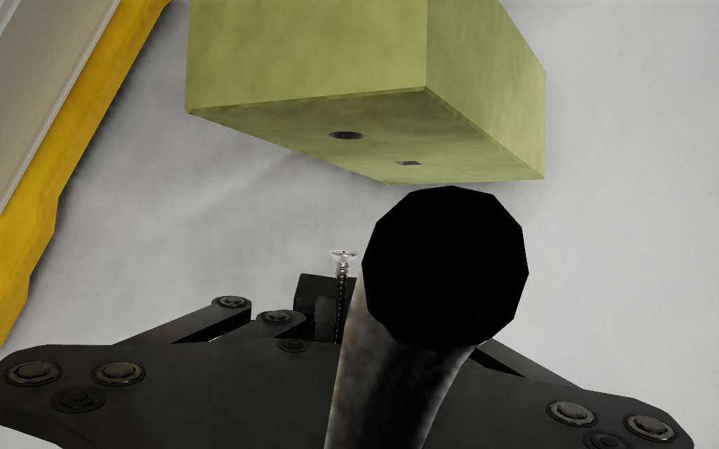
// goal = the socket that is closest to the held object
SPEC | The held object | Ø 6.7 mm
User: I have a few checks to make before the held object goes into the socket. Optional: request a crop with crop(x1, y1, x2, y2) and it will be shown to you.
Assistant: crop(270, 110, 500, 340)
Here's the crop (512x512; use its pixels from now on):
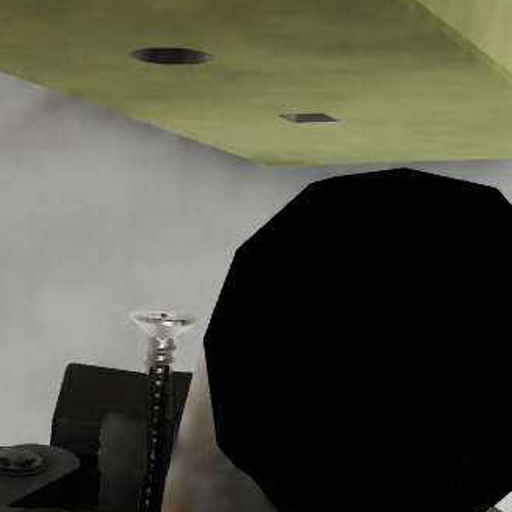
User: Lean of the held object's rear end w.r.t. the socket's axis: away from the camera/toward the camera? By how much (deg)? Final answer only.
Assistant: Away, 10°
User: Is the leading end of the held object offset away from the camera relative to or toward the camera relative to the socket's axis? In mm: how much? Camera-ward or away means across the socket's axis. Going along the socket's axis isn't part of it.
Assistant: Toward, 2.2 mm
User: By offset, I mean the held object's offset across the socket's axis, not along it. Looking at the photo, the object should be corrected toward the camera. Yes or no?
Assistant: No
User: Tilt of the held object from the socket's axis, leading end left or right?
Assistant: Right
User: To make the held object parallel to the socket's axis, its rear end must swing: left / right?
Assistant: Right
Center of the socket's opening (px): (171, 56)
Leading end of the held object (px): (163, 315)
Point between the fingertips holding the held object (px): (149, 425)
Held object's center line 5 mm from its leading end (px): (158, 364)
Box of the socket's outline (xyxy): [133, 48, 209, 64]
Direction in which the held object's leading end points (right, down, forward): [0.10, -0.99, -0.09]
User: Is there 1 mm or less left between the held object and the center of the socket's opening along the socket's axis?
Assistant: No
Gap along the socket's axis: 27.0 mm
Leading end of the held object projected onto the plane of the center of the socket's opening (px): (172, 52)
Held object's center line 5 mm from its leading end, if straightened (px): (161, 364)
